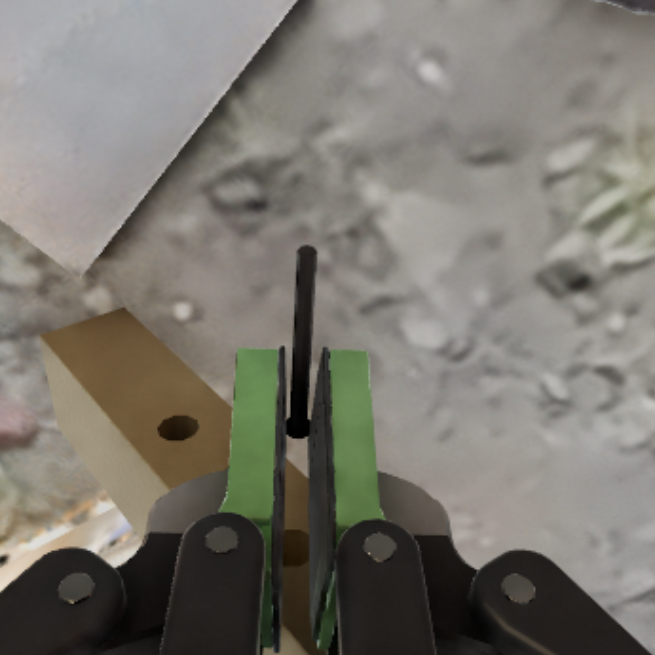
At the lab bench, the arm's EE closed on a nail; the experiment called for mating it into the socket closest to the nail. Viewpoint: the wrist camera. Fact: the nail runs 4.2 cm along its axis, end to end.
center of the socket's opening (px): [291, 547]
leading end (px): [297, 429]
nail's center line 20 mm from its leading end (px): [301, 350]
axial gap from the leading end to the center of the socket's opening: 31 mm
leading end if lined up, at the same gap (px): [285, 430]
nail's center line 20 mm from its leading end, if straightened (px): [294, 341]
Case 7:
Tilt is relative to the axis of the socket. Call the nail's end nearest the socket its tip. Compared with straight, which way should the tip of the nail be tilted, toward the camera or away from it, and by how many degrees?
Toward the camera, 8°
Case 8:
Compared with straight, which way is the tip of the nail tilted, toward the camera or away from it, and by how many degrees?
Away from the camera, 8°
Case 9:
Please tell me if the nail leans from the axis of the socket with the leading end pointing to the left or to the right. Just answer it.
left
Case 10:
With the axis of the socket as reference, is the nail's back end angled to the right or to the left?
right
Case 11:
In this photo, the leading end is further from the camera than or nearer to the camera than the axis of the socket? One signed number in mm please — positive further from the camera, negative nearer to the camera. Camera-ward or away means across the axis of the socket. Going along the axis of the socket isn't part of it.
0
